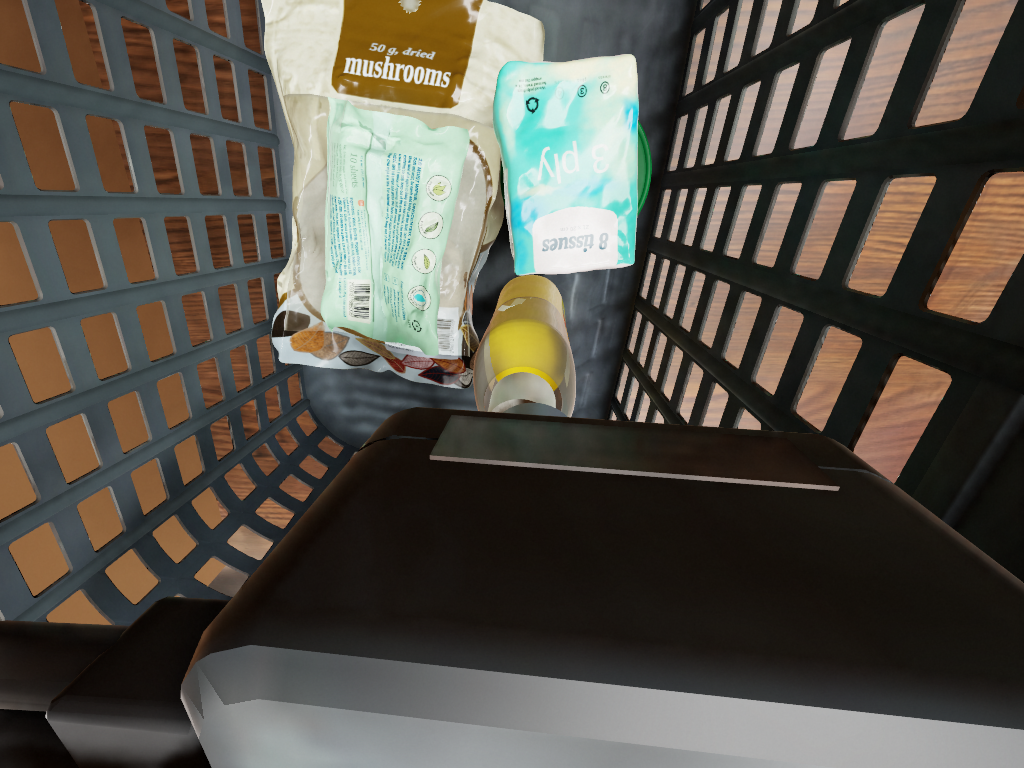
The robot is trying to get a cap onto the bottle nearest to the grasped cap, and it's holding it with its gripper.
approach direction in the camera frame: [0.07, -0.40, 0.92]
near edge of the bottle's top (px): (521, 399)
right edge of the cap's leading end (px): (577, 446)
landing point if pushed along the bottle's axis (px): (533, 438)
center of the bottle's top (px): (519, 432)
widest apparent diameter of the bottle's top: 72 px
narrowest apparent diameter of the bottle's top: 63 px
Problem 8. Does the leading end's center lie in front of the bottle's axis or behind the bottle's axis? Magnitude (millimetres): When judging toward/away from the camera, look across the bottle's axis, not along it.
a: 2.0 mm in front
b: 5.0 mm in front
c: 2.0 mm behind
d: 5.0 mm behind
c
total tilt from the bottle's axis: 0.6°
